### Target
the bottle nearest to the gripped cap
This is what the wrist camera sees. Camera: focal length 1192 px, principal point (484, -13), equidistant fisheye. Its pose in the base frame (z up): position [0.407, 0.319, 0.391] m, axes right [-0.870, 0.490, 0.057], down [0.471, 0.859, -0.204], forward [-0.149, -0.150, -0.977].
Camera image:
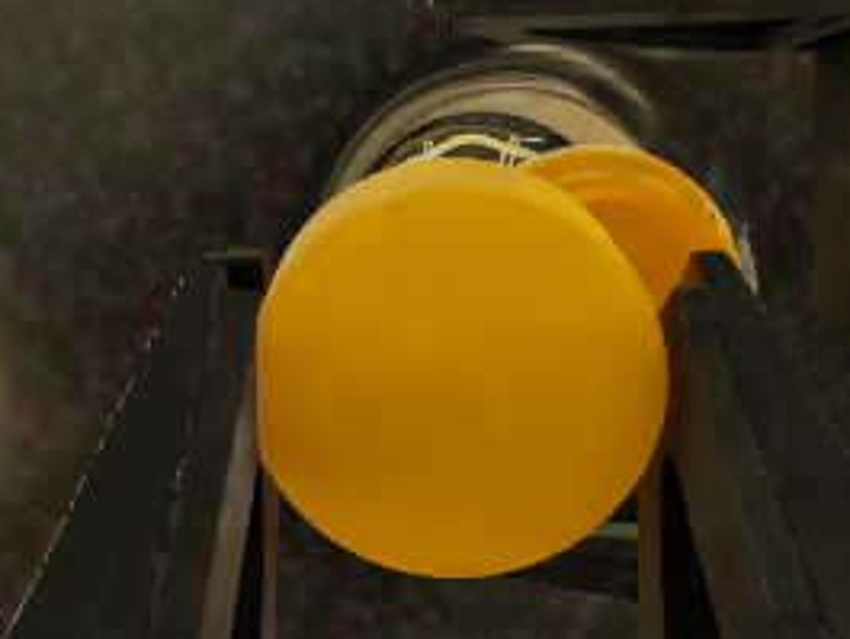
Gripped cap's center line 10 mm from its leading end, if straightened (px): (457, 357)

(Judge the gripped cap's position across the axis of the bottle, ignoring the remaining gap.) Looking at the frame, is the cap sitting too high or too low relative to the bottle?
Too low

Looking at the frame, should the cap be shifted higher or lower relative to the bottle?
Higher

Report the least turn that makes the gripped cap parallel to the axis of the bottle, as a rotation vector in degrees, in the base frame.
[9, -5, 0]

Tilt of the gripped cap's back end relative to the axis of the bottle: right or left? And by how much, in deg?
0°

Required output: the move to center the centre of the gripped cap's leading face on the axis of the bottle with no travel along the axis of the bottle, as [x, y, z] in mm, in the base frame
[-14.8, 6.0, 0.0]
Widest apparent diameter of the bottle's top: 264 px
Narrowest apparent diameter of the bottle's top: 254 px
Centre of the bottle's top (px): (614, 301)

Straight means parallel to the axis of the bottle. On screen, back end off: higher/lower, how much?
Lower, 11°

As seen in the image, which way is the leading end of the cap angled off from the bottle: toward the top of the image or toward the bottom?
top
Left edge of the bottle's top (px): (481, 303)
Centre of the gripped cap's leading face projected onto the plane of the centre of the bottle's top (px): (446, 324)
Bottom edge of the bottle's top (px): (614, 431)
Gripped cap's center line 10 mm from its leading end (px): (457, 384)
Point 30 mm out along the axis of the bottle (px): (686, 324)
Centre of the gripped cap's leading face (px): (453, 344)

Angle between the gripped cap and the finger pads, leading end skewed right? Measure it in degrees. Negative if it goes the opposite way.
0

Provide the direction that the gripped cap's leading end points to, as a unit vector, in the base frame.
[-0.09, -0.16, -0.98]
